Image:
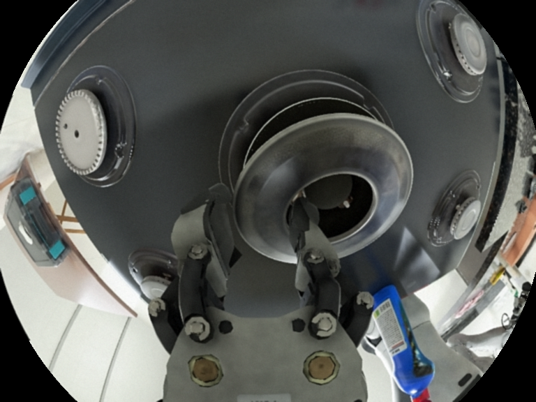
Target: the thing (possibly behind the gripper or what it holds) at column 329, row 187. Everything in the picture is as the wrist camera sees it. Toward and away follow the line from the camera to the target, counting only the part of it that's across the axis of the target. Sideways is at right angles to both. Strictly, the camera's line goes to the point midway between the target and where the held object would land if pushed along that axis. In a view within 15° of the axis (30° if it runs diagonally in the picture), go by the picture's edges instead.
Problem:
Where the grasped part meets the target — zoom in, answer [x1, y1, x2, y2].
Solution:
[150, 50, 460, 360]
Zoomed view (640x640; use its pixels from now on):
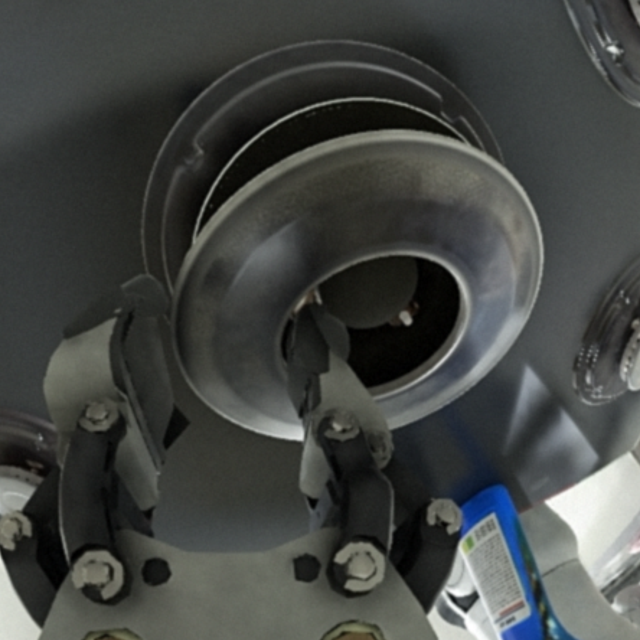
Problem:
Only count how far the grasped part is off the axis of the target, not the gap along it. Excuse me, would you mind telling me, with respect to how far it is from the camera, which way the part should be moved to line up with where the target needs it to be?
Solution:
Nearer the camera
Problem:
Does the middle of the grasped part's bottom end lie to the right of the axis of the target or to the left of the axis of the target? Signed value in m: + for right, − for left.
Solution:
-0.0076
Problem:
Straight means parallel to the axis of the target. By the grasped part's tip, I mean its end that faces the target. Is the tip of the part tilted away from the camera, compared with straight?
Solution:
No
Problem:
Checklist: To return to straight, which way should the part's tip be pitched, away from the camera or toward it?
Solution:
The tip should be pitched 11° away from the camera.
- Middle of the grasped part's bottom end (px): [374, 329]
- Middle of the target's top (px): [370, 283]
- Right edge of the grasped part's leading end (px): [538, 234]
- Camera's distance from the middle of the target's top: 15.2 cm
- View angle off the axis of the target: 31 deg
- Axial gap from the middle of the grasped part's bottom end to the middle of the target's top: 0.0203 m
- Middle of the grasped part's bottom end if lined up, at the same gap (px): [387, 309]
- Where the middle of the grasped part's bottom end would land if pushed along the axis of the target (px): [358, 302]
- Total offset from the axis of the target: 0.0088 m
